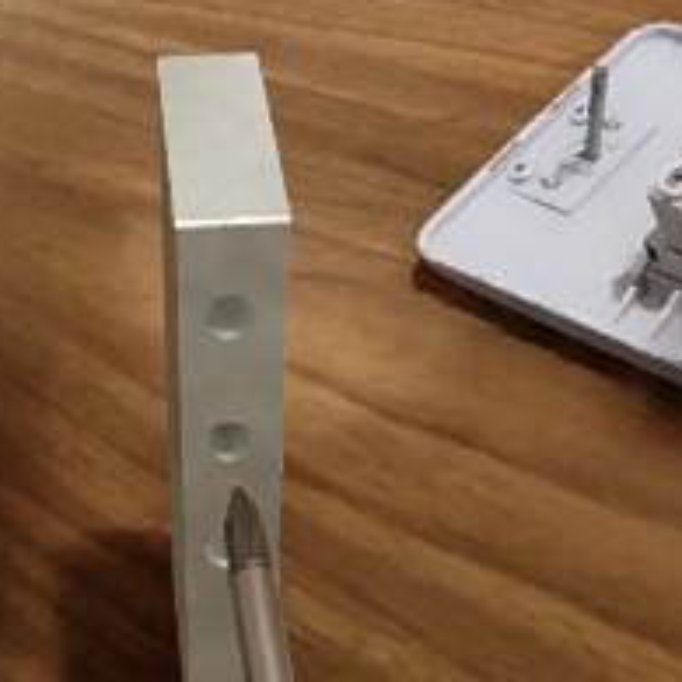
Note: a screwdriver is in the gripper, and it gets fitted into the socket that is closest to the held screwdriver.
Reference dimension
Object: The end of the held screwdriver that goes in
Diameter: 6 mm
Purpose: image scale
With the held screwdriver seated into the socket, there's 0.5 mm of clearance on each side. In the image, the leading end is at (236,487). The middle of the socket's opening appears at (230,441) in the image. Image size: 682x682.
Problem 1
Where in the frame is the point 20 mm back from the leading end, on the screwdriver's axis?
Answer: (257,614)
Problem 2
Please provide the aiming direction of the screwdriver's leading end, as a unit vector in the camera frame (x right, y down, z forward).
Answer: [-0.16, -0.85, 0.50]
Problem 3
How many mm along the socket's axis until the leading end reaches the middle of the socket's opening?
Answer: 9.0 mm
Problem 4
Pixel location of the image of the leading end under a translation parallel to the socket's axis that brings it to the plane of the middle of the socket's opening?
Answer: (230,441)
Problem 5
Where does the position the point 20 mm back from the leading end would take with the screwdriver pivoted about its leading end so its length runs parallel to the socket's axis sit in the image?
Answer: (251,602)
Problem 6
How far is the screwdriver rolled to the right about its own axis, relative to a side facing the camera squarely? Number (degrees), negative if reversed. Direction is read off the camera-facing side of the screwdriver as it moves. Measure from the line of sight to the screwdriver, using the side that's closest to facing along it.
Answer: 14
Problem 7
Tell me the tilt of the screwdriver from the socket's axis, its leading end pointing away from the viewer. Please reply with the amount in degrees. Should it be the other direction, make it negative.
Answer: -8
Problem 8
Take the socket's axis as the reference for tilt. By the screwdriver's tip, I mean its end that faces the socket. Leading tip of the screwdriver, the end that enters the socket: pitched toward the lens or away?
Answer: Toward the lens
